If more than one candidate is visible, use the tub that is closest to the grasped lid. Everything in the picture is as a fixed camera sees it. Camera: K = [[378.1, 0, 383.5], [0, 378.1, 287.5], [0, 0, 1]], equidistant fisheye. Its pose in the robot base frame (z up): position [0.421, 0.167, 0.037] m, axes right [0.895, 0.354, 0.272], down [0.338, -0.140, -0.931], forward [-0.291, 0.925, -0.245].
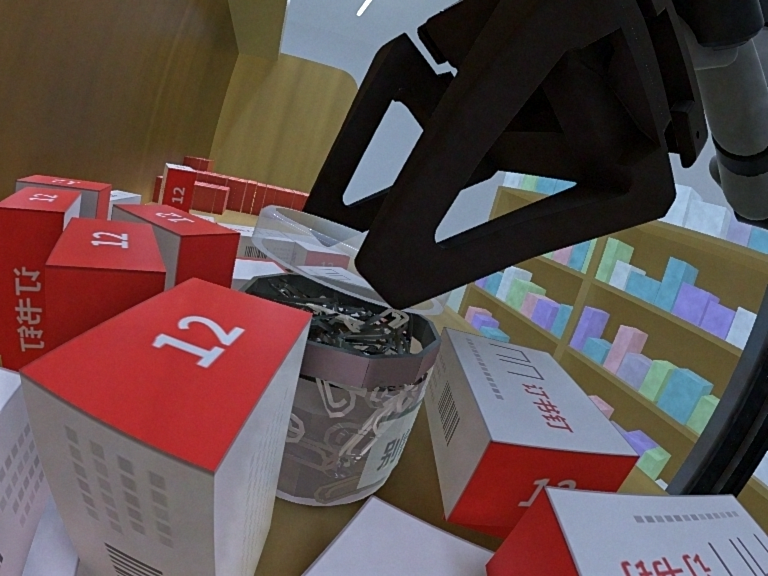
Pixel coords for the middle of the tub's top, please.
(342, 307)

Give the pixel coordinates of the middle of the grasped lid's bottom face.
(349, 269)

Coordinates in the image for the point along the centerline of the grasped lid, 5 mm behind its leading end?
(355, 252)

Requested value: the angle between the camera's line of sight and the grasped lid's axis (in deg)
80 degrees

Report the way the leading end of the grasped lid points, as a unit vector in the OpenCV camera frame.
[-0.37, 0.91, 0.18]

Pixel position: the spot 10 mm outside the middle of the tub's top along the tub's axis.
(353, 267)

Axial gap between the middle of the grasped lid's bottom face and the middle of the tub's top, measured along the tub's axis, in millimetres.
6 mm

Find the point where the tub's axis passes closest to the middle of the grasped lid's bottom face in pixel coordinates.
(348, 284)

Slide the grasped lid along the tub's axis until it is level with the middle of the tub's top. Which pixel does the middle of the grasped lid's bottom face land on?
(343, 289)

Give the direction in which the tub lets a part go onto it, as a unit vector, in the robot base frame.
[0.00, 0.00, -1.00]

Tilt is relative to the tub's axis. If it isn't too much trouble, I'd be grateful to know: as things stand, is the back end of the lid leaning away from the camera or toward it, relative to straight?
Away

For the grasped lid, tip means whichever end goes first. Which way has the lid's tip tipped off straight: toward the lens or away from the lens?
Toward the lens, by 3°.

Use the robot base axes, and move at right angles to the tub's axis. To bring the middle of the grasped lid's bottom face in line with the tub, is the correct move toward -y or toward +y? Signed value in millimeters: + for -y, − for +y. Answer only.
14

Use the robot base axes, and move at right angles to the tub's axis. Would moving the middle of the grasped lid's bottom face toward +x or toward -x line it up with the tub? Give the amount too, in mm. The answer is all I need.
+x, 7 mm

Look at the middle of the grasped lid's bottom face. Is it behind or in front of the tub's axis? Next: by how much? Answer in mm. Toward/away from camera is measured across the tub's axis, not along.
Behind, 15 mm

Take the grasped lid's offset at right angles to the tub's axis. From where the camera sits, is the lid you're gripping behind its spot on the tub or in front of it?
Behind

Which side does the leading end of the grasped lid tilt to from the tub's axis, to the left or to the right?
Left

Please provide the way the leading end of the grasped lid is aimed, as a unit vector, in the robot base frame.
[-0.08, -0.09, -0.99]
